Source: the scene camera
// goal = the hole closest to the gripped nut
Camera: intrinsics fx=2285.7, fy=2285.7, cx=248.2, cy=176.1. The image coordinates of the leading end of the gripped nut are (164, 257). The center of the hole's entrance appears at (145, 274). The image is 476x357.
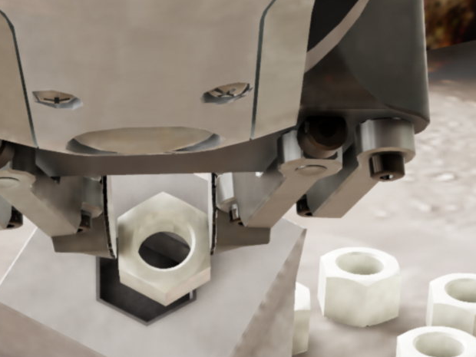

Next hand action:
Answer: Swing the gripped nut's tail end 2° to the right and 13° away from the viewer, pivoting on its leading end. Shift the gripped nut 3.8 mm to the left and 2.4 mm toward the viewer. Then guide it straight in.
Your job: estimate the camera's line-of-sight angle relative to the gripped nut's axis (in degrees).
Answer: 15°
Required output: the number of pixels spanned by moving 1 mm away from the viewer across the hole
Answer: 4.0
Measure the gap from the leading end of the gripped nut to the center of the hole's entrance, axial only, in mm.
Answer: 4.1 mm
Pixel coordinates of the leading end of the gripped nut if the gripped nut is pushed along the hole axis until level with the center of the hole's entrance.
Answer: (163, 266)
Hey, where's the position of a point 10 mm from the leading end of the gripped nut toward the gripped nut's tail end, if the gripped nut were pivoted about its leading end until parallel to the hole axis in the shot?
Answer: (167, 236)
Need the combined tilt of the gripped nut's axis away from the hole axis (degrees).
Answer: 13°
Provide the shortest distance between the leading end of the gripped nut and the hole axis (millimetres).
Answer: 4.5 mm
